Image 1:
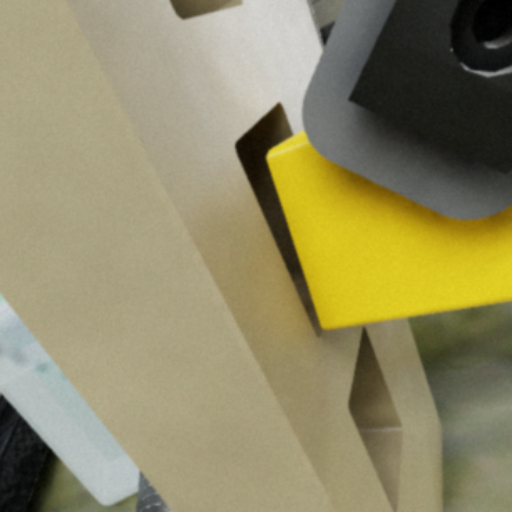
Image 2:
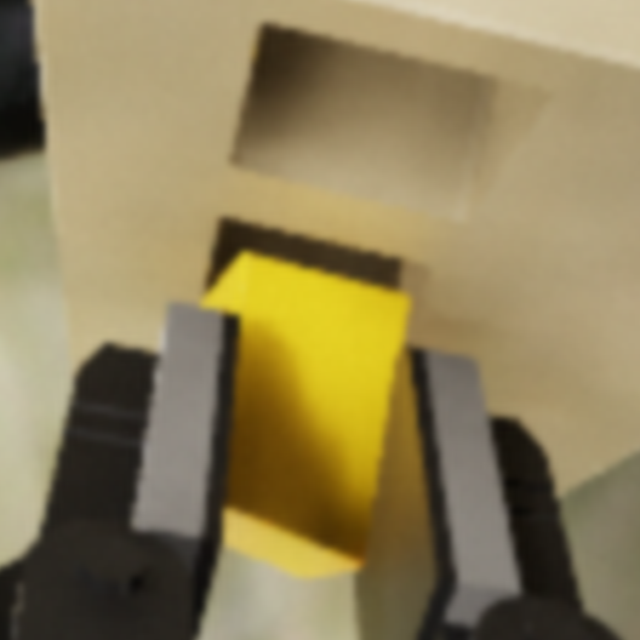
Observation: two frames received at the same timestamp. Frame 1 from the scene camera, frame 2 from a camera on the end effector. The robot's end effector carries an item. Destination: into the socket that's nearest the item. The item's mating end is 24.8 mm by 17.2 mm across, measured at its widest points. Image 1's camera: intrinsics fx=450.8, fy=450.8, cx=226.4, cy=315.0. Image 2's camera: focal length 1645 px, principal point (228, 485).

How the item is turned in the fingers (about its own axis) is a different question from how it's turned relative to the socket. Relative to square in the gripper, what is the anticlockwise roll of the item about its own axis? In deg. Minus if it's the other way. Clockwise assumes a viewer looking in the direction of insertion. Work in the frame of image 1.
-5.0

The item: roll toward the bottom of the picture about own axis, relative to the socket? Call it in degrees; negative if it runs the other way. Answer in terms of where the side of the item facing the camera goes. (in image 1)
-7.7

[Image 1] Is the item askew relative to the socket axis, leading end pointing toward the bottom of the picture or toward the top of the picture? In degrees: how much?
Up, 1.2°

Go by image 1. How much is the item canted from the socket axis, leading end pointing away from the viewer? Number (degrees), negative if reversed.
-1.3
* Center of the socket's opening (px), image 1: (299, 218)
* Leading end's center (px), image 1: (311, 227)
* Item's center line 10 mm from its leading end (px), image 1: (384, 208)
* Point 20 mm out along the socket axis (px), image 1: (454, 171)
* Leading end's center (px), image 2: (300, 299)
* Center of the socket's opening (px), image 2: (309, 284)
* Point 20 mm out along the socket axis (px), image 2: (268, 473)
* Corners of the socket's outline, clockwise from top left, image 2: (218, 215), (437, 266), (386, 342), (201, 299)
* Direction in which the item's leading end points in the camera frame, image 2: [0.20, -0.97, 0.14]
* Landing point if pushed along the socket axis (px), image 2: (302, 287)
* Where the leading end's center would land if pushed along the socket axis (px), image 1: (302, 230)

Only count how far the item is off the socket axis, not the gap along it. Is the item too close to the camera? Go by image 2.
No.

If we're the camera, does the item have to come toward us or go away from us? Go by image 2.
toward us
